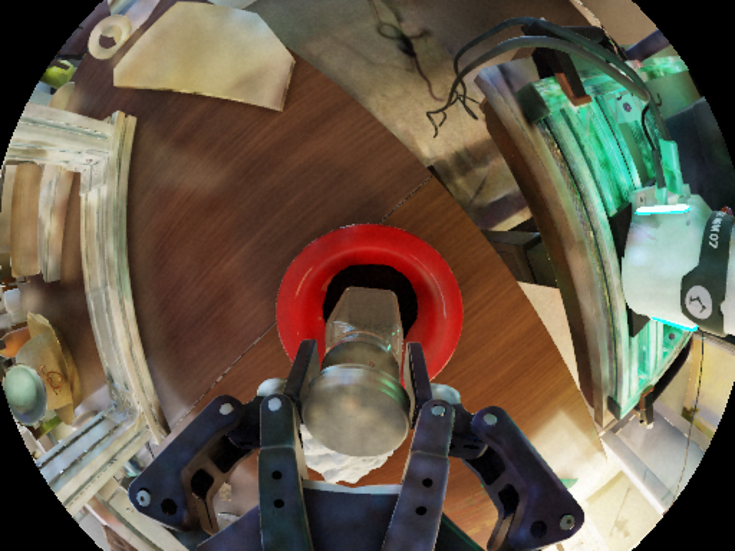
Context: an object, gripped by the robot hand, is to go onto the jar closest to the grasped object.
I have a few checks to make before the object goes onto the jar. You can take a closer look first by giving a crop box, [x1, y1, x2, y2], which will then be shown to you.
[260, 280, 430, 450]
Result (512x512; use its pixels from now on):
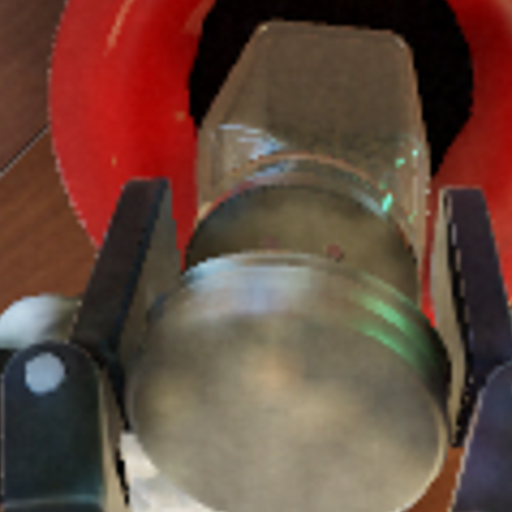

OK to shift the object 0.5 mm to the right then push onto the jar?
Not yet. That move goes the wrong way. Tilt the object's tail end 6.1° toward the viewer, pivoting on its leading end. Shift the object 0.5 mm to the left. Then push it straight on.
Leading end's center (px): [295, 379]
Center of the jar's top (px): [301, 298]
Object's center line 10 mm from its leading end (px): [290, 428]
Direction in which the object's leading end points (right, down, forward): [0.04, -0.26, 0.97]
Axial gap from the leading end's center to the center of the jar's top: 22.7 mm
